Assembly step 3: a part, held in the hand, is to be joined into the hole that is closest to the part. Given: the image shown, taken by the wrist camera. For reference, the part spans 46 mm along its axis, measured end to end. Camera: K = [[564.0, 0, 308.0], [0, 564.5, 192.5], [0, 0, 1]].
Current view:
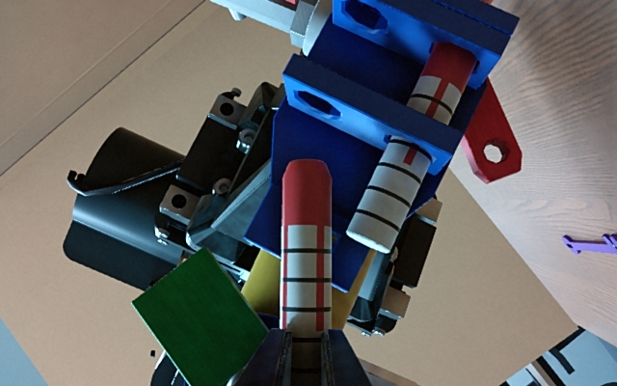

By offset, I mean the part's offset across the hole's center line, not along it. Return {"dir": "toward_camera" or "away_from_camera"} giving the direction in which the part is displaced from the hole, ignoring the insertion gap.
{"dir": "toward_camera"}

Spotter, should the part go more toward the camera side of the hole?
No

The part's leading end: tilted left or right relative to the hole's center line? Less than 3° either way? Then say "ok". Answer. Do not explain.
left

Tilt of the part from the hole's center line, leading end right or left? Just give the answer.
left

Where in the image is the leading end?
(307, 162)

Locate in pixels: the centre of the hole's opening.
(318, 105)

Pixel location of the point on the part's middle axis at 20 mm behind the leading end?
(306, 271)

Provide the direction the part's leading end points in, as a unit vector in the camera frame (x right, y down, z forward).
[0.01, -0.99, 0.15]

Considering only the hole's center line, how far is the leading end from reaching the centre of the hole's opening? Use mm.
12.5 mm

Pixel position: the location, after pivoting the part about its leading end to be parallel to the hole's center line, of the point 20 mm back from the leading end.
(257, 260)

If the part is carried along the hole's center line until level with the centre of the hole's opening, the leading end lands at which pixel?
(337, 103)
